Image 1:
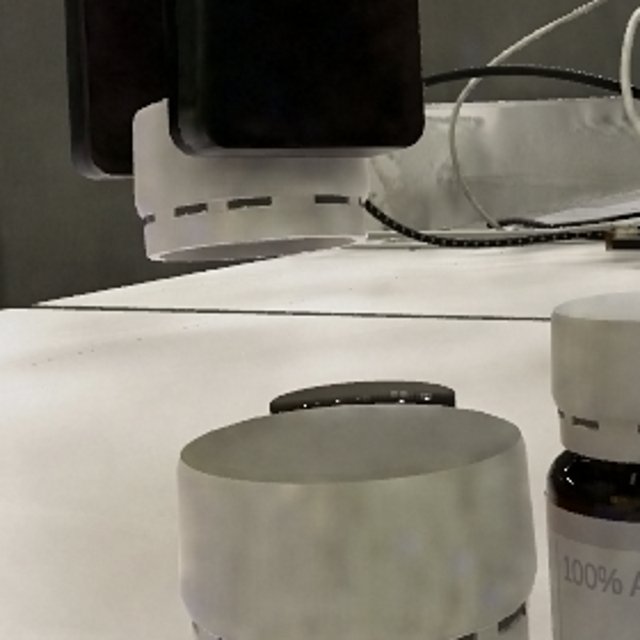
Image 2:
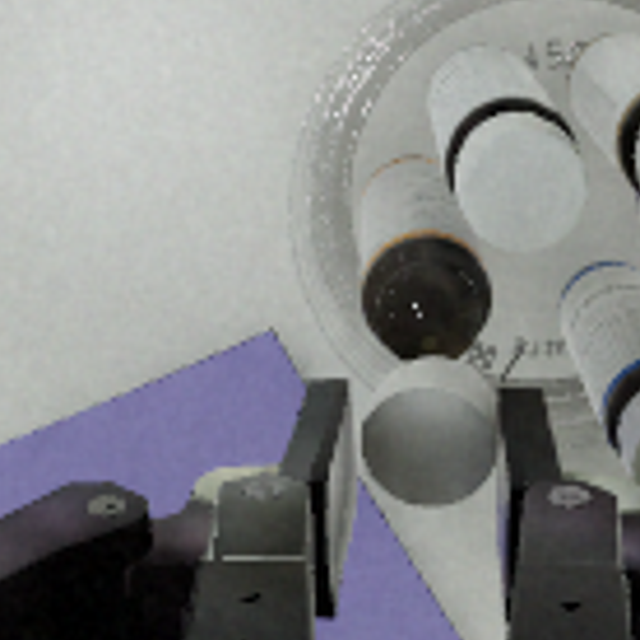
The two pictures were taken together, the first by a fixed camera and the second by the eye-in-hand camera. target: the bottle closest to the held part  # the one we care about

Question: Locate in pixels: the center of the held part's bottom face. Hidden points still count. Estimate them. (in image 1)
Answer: (258, 249)

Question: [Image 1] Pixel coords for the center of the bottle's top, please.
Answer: (362, 397)

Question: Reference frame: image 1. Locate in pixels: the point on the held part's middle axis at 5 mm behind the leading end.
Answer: (253, 196)

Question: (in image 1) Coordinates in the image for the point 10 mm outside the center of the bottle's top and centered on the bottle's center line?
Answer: (356, 296)

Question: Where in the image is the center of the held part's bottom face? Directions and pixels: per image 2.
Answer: (436, 413)

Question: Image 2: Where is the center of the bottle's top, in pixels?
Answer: (429, 320)

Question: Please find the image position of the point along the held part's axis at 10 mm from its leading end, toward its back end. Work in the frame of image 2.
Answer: (430, 439)

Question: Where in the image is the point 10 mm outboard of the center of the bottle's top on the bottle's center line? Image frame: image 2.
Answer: (433, 343)

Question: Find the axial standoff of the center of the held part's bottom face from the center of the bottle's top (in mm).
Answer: 16 mm

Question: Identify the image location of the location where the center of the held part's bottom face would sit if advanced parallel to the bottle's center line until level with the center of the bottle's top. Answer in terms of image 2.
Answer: (431, 373)

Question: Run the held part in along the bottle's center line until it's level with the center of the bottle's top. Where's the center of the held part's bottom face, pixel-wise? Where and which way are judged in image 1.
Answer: (268, 413)

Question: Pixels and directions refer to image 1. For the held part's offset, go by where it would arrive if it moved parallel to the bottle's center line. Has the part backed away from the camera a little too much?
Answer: No

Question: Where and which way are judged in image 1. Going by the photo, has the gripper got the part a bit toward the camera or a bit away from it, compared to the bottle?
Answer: A bit toward the camera, 5 mm.

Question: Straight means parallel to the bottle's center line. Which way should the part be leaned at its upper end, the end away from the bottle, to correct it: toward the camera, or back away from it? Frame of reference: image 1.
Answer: Toward the camera

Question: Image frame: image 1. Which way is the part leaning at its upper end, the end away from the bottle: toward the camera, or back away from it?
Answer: Back away from it

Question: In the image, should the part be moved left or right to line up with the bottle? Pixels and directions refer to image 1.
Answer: Right

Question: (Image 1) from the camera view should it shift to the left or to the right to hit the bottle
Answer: to the right
